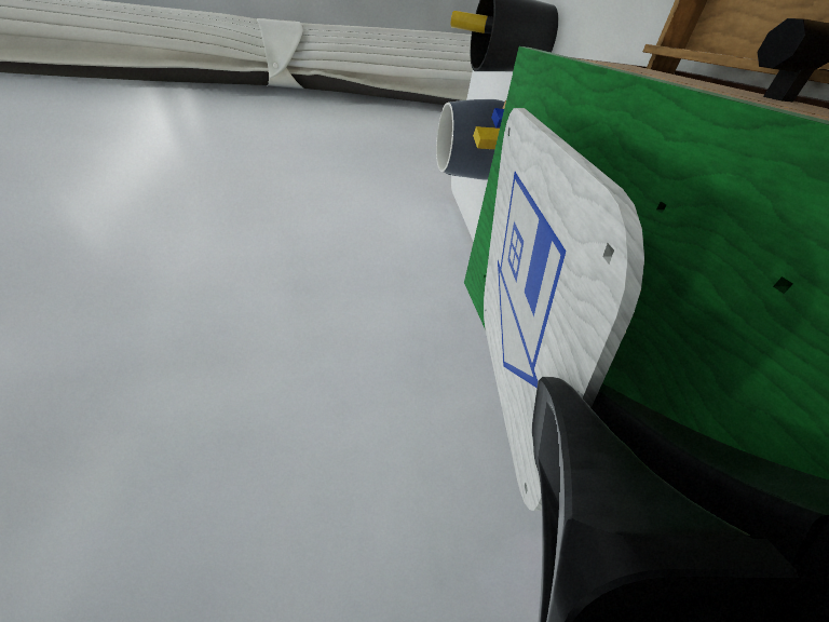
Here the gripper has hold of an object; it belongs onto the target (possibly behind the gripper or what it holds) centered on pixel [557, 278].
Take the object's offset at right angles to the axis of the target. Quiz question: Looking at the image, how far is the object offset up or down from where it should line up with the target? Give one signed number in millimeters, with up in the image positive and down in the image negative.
-8.0 mm

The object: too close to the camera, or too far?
Too close

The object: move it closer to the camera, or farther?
Farther

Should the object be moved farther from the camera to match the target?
Yes

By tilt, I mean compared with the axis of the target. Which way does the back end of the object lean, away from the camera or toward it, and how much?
Away from the camera, 12.1 degrees.

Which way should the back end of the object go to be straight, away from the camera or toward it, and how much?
Toward the camera, 12.1 degrees.
